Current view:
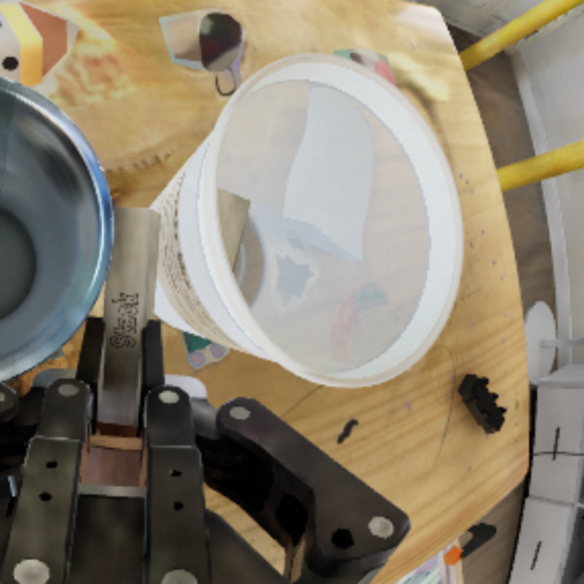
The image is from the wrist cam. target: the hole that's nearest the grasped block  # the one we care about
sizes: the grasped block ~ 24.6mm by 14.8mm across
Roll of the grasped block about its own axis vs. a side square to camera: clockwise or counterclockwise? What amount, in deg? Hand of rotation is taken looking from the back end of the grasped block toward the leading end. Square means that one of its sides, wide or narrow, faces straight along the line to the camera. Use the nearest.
Clockwise, 8.5 degrees
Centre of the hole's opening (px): [121, 428]
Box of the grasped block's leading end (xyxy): [95, 399, 146, 427]
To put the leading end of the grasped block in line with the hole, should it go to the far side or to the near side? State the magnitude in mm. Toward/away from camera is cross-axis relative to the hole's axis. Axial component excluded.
Can't tell exactly from this view: probably between 5 mm to the near side and 10 mm to the far side. A closer look or another angle would help.
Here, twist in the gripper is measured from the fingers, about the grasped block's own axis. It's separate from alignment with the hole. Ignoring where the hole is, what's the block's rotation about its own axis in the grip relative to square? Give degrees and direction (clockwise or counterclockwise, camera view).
9.3° clockwise
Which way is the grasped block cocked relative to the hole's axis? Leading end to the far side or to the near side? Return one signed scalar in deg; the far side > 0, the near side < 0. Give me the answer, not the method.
10.8
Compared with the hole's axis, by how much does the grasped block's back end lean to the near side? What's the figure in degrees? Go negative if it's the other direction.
10.8
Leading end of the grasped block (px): [122, 412]
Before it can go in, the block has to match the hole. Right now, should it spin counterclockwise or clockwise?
counterclockwise
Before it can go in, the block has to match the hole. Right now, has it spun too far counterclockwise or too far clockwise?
clockwise
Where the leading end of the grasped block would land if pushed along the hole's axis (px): [120, 428]
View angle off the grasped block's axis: 68.6 degrees
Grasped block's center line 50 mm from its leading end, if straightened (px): [136, 280]
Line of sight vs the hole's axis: 77.6 degrees
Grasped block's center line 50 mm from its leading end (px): [132, 280]
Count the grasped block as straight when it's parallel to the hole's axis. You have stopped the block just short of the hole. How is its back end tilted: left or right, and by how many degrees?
Left, 1.8°
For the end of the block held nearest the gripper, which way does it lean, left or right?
left
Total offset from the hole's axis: 0 mm
